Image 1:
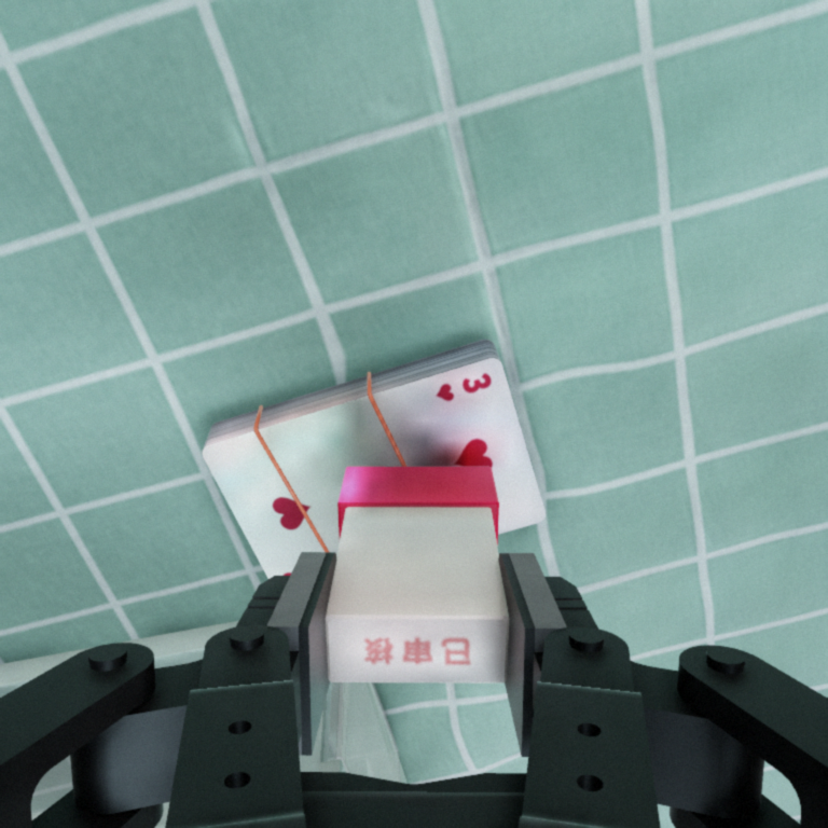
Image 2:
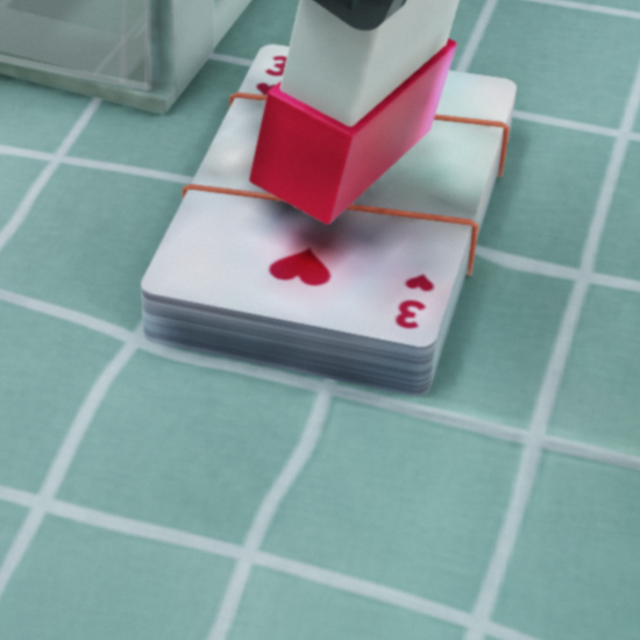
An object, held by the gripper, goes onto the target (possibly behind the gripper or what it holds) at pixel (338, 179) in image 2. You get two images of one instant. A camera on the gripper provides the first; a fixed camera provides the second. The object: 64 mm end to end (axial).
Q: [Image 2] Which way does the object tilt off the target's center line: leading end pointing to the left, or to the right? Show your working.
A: Leading end at (341, 156)
20 mm back along its center line: (363, 69)
If it were straight, that would be at (346, 67)
The difference has a component of 17.6 px to the right
At about 5.67 px/mm, that's 17.6 / 5.67 = 3.1 mm
Its back end leans asin(3.1 / 20) = 9° that way, so its leading end points to the left
So: Left

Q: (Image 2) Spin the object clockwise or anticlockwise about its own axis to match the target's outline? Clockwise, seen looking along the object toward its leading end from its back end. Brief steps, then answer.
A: Across its leading end, its midline runs from (302, 135) to (381, 177)
Matched to the target, that would run from (296, 142) to (386, 169)
So it's rolled about 18° clockwise
So: Anticlockwise

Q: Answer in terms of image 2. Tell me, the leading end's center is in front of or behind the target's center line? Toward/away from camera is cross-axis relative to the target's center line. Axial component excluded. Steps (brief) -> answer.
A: Image 2: leading end at (341, 156), target at (338, 179)
Image 1: leading end at (418, 496), target at (380, 485)
Let g be the gap along the axis, d the offset away from image 2's camera, and s the offset to the right in image 2
s ≈ 0.2 mm
In image 2 it looks 4.3 mm out along the axis: 0.78 g + 0.62 d = 4.3
In image 1 it looks 9.9 mm across the axis (right is positive): -0.87 d - 0.49 s = 9.9
Solving: g = 14.6 mm, d = -11.5 mm
So: In front
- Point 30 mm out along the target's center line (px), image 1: (382, 552)
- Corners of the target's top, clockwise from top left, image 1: (196, 446), (499, 350), (549, 522), (279, 600)
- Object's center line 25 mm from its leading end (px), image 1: (418, 544)
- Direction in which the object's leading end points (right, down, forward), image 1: [0.01, -0.34, 0.94]
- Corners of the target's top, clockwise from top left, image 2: (257, 41), (523, 80), (440, 351), (132, 290)
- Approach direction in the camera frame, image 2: [0.07, 0.71, 0.70]
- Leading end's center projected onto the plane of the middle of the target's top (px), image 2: (337, 216)
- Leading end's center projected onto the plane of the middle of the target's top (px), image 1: (415, 466)

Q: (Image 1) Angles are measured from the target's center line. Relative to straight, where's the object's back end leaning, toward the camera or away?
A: It's leaning toward the camera.
